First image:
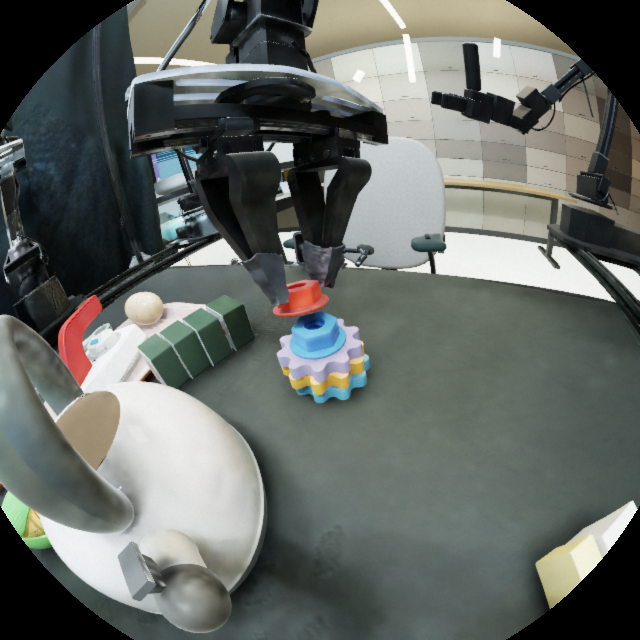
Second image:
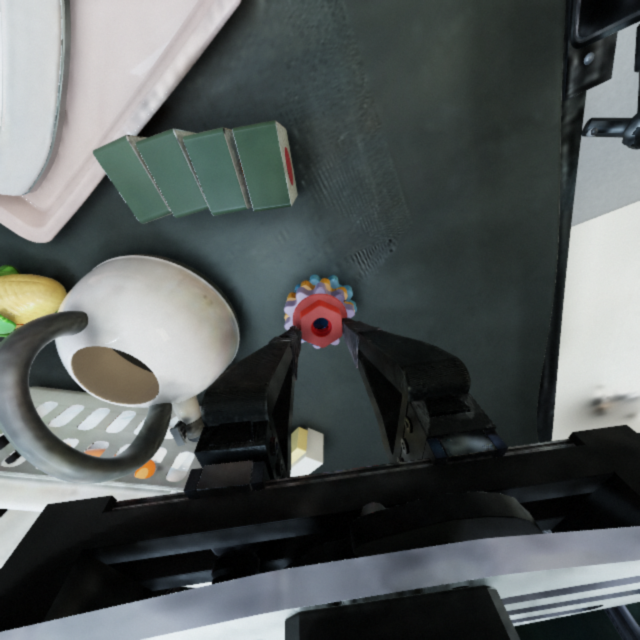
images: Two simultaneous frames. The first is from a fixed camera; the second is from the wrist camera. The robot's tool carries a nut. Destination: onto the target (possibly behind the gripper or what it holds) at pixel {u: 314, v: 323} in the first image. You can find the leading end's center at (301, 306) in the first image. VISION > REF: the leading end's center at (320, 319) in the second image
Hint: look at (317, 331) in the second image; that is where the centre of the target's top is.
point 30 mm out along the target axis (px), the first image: (304, 275)
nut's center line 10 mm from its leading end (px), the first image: (297, 290)
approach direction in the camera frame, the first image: [0.16, 0.83, 0.54]
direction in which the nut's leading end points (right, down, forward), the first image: [0.20, 0.91, 0.35]
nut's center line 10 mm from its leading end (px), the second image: (321, 325)
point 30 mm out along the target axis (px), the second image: (316, 361)
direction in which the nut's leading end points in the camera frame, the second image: [-0.07, -0.38, 0.92]
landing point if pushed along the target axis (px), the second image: (320, 314)
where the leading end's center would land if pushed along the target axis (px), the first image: (302, 314)
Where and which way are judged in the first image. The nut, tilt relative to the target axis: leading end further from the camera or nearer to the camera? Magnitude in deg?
12.0 degrees nearer
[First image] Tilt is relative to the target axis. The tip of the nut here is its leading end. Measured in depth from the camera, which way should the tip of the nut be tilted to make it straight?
Away from the camera
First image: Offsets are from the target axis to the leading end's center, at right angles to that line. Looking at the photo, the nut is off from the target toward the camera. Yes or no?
No
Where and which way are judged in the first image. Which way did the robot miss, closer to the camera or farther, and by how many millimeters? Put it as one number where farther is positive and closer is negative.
+12.7 mm
